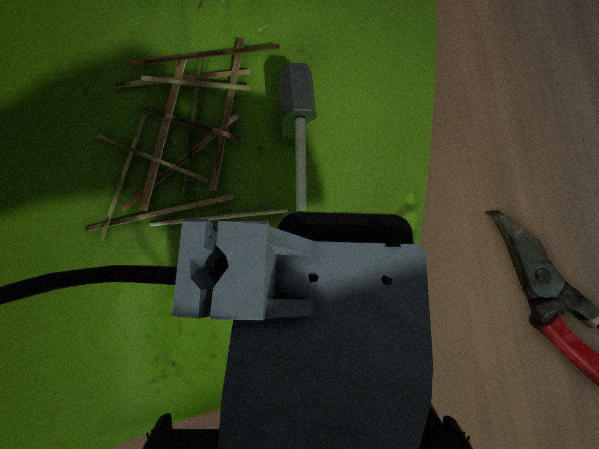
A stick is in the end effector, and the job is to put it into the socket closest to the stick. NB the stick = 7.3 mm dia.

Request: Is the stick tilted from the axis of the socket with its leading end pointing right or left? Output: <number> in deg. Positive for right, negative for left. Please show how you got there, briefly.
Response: Leading end at (300,120)
50 mm back along its center line: (301,184)
If it were straight, that would be at (307,186)
The difference has a component of 5.7 px left
At about 1.41 px/mm, that's 5.7 / 1.41 = 4.0 mm
Its rear end leans asin(4.0 / 50) = 5° that way, so its leading end points right
Answer: 5
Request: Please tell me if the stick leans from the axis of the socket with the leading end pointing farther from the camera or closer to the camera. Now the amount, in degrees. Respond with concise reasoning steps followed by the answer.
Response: If it were straight, the stick would be seen about 64° from end-on
It's seen about 59° from end-on
Its rear end leans 64 - 59 = 5° closer to the camera, so its leading end points farther from the camera
Answer: Farther, 5°
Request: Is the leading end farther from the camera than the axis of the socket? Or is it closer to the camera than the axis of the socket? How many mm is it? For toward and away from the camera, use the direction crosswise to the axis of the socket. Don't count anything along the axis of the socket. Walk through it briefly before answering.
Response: Leading end at (300,120), socket at (299,117)
Gap along the axis ≈ 5.7 mm
Pushed straight in, it lands at (299,112)
Its miss has a component of 5.3 px closer to the camera
Scale that way ≈ 0.63 px/mm
Offset = 5.3 / 0.63 = 8.4 mm
Answer: Closer, 8.4 mm
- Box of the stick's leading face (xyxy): [295, 117, 305, 122]
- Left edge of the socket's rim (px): (294,118)
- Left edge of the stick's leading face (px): (295,120)
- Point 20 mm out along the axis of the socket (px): (302,142)
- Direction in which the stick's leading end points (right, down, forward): [-0.01, -0.98, 0.22]
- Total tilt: 7°
